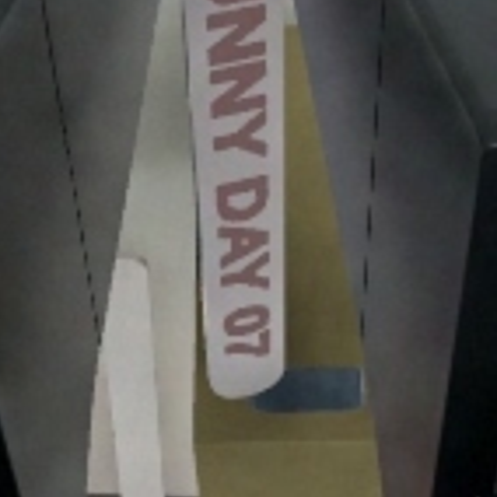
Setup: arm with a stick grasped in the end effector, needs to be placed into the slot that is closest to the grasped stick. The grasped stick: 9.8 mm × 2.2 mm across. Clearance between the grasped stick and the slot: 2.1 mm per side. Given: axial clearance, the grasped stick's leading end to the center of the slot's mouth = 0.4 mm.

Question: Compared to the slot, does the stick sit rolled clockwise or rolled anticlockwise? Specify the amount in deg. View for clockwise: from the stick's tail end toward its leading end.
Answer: anticlockwise, 15°
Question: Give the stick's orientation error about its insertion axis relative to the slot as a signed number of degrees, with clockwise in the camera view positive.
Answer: -15°
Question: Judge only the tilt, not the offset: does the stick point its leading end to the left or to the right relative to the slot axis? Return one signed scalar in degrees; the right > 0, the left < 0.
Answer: -1
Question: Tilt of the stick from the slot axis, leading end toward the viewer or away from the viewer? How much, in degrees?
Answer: toward, 1°
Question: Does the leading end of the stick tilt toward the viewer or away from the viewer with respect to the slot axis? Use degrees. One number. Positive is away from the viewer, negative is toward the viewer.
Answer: -1
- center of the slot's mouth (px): (307, 389)
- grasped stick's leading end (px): (246, 390)
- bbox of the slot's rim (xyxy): [253, 367, 361, 412]
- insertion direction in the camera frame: [0.00, 0.58, 0.81]
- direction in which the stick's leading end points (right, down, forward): [-0.01, 0.59, 0.81]
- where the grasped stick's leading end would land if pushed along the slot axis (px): (247, 391)
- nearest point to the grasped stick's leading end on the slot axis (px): (307, 388)
